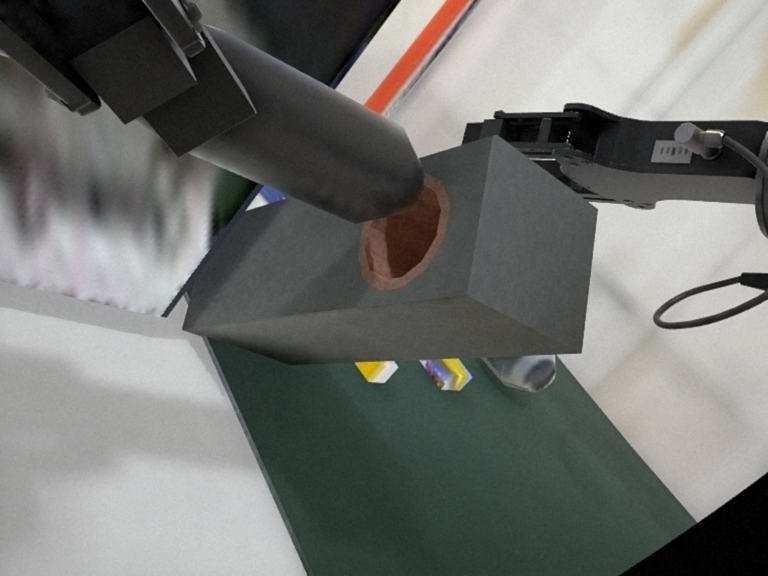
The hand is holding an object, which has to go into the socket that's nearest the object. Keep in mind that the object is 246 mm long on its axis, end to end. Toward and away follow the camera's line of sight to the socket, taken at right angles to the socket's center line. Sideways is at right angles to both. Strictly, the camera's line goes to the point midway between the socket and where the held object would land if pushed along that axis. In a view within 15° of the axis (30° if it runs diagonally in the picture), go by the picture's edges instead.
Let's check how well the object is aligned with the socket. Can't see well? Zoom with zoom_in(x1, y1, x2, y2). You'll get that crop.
zoom_in(130, 0, 530, 400)
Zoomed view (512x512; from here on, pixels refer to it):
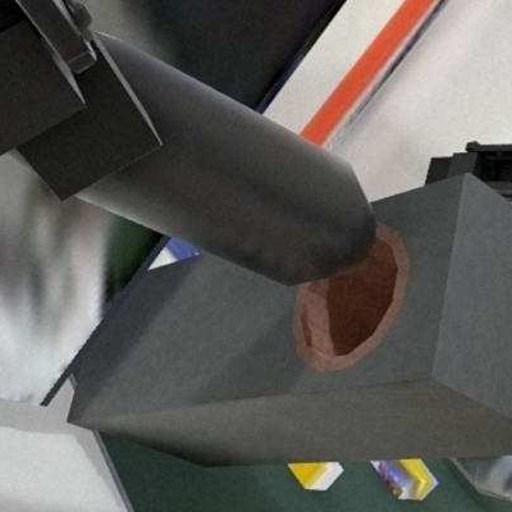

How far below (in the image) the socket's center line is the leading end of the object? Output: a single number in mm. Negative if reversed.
-9.0

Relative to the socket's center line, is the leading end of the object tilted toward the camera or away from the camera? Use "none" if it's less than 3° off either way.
away

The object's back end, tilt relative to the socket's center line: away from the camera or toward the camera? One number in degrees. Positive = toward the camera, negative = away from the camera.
5

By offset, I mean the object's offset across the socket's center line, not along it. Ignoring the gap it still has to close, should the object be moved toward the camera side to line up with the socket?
No

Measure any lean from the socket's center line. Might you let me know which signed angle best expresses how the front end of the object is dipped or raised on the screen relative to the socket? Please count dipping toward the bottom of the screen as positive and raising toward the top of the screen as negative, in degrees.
-4°
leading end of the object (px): (348, 238)
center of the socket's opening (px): (347, 295)
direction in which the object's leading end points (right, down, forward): [0.70, 0.24, 0.67]
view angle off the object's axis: 49°
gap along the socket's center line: 6.9 mm
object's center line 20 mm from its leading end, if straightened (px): (263, 187)
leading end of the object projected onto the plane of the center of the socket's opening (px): (374, 253)
